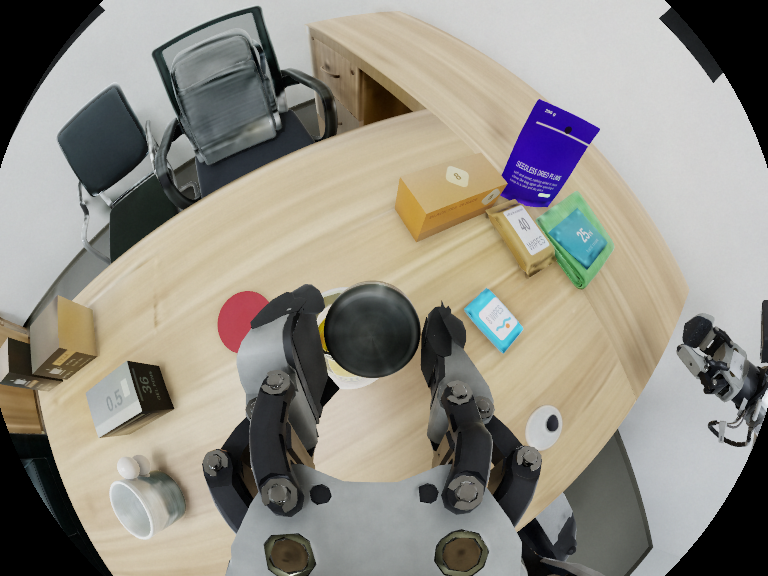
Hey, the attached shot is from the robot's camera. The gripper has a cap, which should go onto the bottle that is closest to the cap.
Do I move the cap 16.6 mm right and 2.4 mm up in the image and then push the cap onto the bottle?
No. That move goes the wrong way. Tilt the cap's top 2 degrees right and 25 degrees up in the image, pivoting on its lower end. Move the cap 16.6 mm left and 2.4 mm up in the image. Then slide it straight on.
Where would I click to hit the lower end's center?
(372, 323)
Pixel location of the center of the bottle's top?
(340, 322)
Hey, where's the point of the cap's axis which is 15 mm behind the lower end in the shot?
(372, 332)
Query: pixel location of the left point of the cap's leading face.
(329, 322)
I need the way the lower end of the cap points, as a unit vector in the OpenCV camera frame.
[-0.01, -0.12, 0.99]
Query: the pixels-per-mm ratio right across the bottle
1.9
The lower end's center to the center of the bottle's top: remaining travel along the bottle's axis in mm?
Can't tell exactly when looking along the axis: about 9 to 24 mm. A look from the side would help.
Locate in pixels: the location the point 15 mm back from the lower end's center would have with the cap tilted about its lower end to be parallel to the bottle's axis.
(373, 317)
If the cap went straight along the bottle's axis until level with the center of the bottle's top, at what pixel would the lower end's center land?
(372, 328)
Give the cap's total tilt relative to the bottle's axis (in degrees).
25 degrees
